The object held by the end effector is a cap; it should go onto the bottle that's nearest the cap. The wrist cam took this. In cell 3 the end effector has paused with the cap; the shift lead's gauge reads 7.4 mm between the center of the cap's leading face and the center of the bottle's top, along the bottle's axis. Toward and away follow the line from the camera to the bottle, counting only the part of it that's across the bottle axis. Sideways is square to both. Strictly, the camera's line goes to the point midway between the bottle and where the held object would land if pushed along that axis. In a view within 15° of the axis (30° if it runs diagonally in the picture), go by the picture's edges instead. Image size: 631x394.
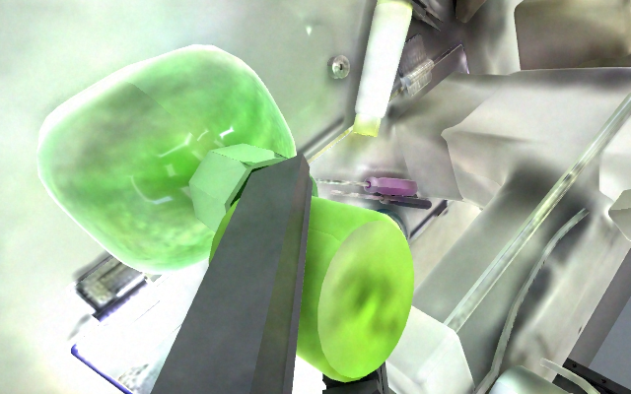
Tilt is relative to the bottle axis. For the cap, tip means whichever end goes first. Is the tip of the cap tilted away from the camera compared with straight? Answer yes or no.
no
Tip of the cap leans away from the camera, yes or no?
No
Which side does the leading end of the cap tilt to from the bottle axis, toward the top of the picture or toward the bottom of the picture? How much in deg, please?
12° down
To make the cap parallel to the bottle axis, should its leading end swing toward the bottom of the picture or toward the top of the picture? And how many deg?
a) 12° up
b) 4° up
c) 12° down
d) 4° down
a
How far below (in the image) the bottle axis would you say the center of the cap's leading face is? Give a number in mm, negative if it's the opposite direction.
10.8
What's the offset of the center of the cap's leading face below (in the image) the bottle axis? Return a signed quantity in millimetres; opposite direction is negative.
10.8
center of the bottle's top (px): [277, 209]
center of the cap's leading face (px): [271, 254]
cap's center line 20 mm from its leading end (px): [326, 270]
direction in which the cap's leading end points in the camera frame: [-0.70, -0.07, 0.71]
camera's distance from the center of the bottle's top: 10.3 cm
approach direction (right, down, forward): [-0.58, -0.23, 0.78]
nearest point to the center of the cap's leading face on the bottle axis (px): [291, 217]
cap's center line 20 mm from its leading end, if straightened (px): [316, 286]
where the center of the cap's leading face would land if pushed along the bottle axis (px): [258, 244]
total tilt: 12°
